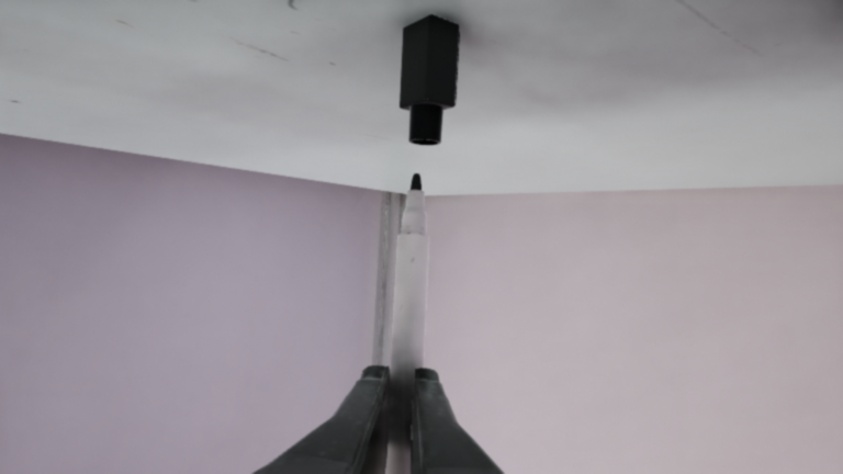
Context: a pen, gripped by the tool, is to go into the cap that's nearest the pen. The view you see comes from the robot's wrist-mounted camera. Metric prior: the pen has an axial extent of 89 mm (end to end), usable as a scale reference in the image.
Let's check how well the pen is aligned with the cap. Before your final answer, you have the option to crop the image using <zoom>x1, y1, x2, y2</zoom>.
<zoom>320, 130, 510, 320</zoom>
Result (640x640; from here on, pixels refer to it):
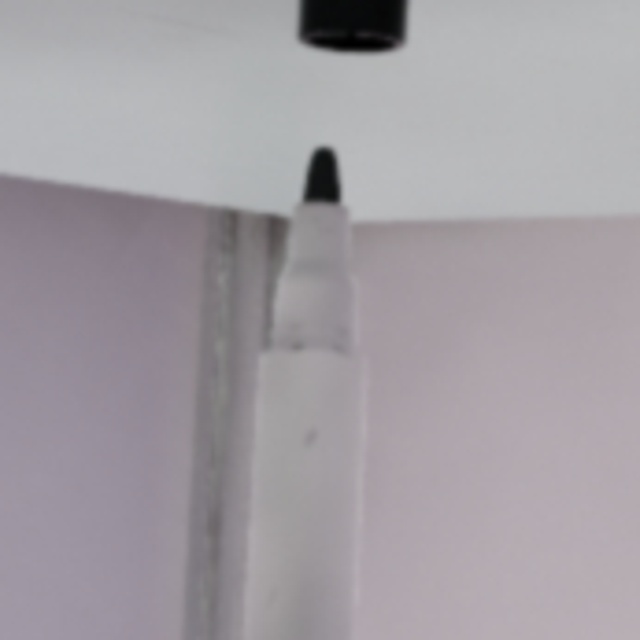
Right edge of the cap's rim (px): [395, 45]
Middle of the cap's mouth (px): [351, 42]
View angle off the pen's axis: 74°
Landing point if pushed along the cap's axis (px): [329, 47]
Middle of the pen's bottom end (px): [324, 148]
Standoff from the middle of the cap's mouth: 8.8 mm

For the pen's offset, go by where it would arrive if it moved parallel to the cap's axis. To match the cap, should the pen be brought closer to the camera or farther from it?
Closer

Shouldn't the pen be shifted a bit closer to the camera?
Yes
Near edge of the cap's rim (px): [352, 34]

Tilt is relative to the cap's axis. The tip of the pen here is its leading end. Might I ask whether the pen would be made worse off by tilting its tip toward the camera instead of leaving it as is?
No
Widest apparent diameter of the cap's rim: 88 px
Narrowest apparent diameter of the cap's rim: 16 px
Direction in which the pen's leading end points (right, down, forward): [0.05, -0.99, 0.16]
